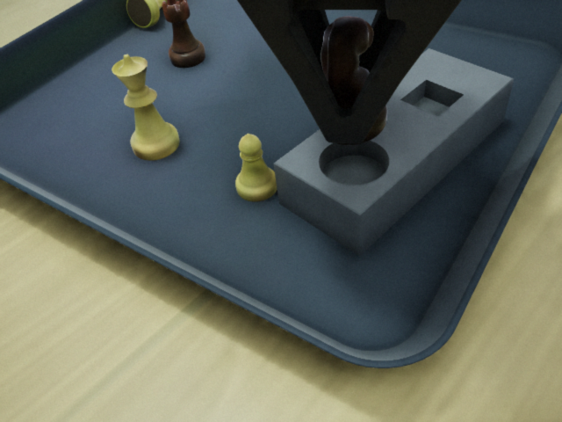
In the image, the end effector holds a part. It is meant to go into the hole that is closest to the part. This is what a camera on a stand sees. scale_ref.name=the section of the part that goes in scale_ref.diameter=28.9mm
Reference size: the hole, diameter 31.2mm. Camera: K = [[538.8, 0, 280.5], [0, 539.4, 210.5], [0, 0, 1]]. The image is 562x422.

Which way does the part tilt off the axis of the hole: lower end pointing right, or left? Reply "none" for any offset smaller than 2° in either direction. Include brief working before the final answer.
Lower end at (353, 122)
30 mm back along its center line: (344, 64)
If it were straight, that would be at (353, 60)
The difference has a component of 9.1 px left
At about 2.63 px/mm, that's 9.1 / 2.63 = 3.5 mm
Its top leans asin(3.5 / 30) = 7° that way, so its lower end points right
Answer: Right
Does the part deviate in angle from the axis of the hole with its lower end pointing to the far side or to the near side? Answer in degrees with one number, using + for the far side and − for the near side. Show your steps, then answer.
If it were straight, the part would be seen about 52° from end-on
It's seen about 48° from end-on
Its top leans 52 - 48 = 4° to the near side, so its lower end points to the far side
Answer: 4
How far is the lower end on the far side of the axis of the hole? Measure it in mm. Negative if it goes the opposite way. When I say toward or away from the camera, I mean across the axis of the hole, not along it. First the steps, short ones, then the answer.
Lower end at (353, 122), hole at (353, 160)
Gap along the axis ≈ 18.8 mm
Pushed straight in, it lands at (353, 156)
Its miss has a component of 4.3 px to the far side
Scale that way ≈ 1.48 px/mm
Offset = 4.3 / 1.48 = 2.9 mm
Answer: 2.9
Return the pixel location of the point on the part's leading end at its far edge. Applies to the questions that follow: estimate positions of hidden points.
(353, 101)
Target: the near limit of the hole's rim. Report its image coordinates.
(353, 185)
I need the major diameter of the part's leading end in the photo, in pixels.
67 px
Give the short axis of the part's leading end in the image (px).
44 px
